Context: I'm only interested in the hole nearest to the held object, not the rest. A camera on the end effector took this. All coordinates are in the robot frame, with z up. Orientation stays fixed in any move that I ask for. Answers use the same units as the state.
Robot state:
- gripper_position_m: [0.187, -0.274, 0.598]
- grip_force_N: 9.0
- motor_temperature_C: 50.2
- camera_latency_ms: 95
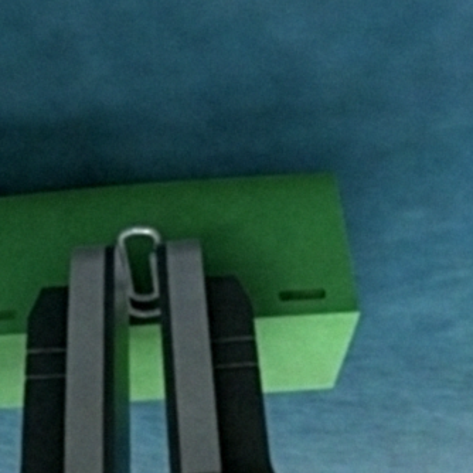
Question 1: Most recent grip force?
9.0 N
